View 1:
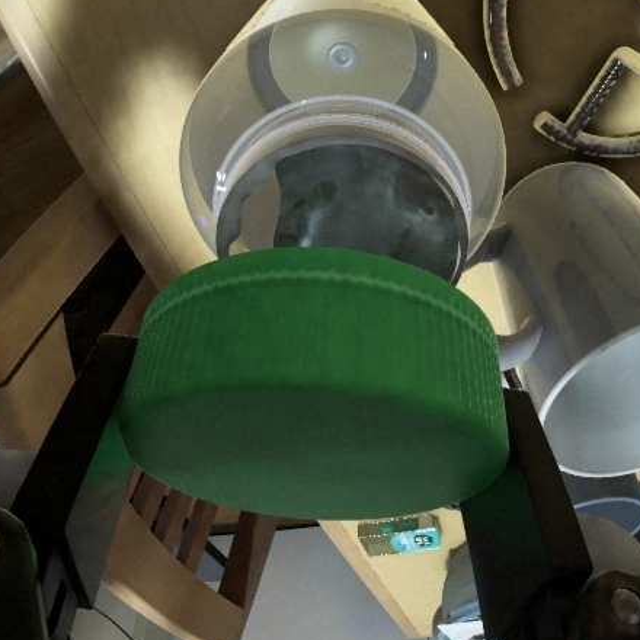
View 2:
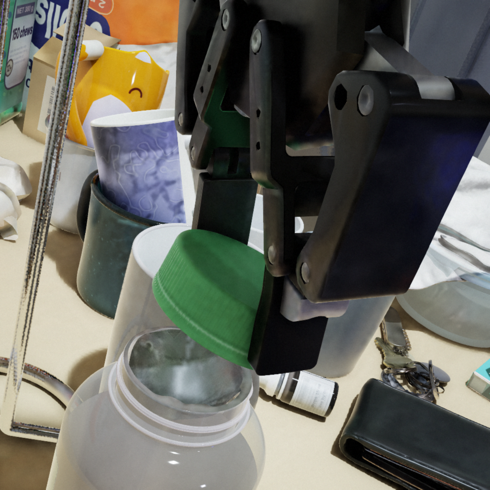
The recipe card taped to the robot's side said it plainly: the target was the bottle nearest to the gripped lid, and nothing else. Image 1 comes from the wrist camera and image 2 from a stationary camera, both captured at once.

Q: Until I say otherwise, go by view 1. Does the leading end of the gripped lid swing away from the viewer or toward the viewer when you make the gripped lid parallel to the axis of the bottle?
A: Away
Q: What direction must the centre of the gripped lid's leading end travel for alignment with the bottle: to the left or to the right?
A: Right
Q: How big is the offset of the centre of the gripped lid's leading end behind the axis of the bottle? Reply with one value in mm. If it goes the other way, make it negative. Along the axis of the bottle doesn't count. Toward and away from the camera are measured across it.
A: 7
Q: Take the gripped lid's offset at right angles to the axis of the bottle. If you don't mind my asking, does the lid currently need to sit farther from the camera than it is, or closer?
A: closer
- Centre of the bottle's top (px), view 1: [341, 252]
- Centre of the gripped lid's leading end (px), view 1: [318, 365]
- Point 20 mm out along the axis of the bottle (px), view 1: [341, 322]
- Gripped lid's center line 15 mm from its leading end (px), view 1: [312, 450]
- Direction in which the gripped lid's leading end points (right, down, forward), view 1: [0.07, -0.81, 0.58]
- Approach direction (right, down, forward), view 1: [0.05, -0.64, 0.76]
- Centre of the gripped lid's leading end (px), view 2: [226, 318]
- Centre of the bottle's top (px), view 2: [189, 365]
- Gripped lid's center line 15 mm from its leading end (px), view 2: [247, 284]
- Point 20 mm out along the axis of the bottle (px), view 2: [203, 321]
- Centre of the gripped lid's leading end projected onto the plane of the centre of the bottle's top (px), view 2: [209, 369]
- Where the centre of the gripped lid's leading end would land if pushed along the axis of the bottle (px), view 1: [323, 280]
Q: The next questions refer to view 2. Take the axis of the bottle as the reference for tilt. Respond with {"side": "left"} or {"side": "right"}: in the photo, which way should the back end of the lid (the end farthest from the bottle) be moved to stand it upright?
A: {"side": "left"}
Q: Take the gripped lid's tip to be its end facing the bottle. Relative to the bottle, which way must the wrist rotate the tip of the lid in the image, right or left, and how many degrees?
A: Right, 12 degrees
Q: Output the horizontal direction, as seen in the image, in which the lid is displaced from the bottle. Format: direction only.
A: right
